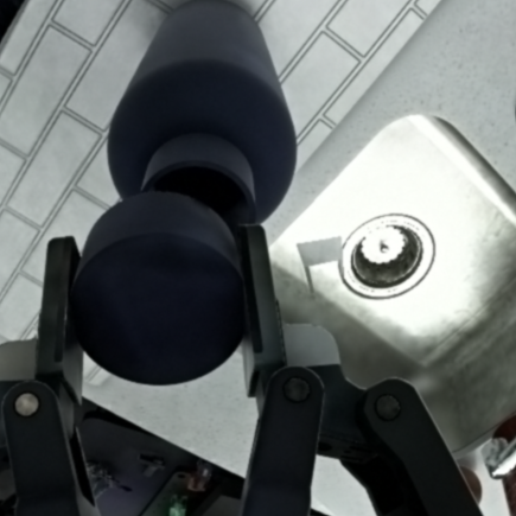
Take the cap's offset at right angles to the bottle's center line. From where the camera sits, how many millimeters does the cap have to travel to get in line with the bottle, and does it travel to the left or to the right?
8 mm, to the right

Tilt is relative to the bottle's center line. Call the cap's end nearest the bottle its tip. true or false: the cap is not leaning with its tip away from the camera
false

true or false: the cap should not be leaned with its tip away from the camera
true

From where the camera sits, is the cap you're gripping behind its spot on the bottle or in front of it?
Behind

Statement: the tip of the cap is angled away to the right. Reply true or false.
false

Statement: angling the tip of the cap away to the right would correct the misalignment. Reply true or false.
true
